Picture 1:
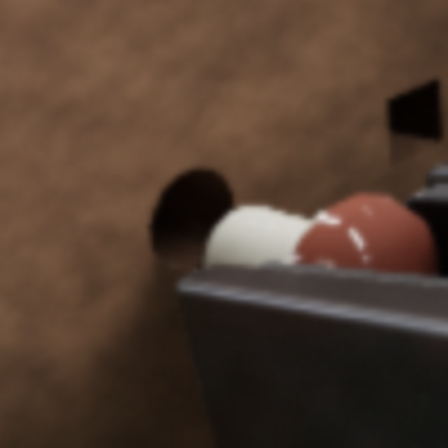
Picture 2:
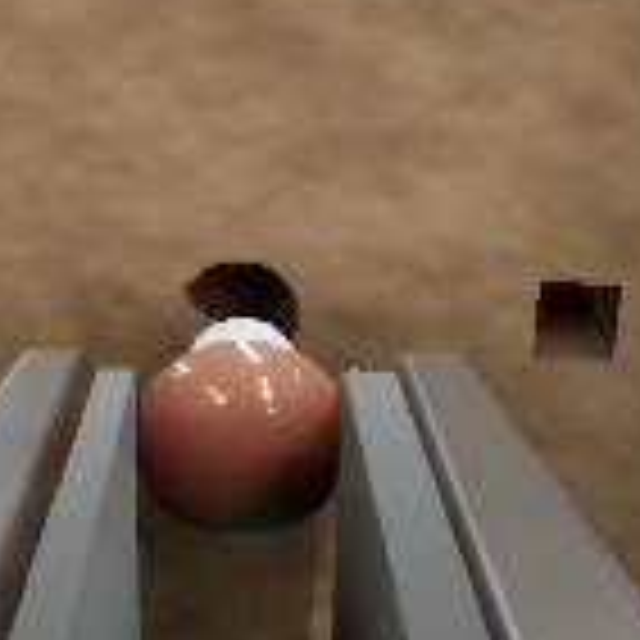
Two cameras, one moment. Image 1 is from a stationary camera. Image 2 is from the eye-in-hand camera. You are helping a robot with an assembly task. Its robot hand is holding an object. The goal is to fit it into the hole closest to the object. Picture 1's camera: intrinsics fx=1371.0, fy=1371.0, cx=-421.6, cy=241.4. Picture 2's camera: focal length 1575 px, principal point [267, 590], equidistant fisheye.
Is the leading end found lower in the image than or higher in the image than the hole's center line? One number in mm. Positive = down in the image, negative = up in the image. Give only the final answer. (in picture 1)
1.1

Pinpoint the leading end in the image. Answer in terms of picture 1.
[242, 251]

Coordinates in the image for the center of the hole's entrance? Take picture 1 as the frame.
[192, 219]

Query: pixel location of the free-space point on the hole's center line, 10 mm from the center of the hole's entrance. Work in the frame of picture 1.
[303, 254]

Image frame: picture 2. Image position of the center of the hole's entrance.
[237, 317]

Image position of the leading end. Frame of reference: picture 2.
[242, 368]

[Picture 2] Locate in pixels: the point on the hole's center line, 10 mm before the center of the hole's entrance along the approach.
[236, 388]

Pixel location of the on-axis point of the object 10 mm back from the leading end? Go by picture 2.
[241, 447]

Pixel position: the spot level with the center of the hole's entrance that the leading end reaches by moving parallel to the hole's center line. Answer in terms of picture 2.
[242, 338]

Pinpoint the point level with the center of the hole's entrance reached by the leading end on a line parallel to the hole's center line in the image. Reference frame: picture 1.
[197, 236]

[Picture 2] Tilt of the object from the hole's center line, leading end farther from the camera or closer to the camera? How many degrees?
0°
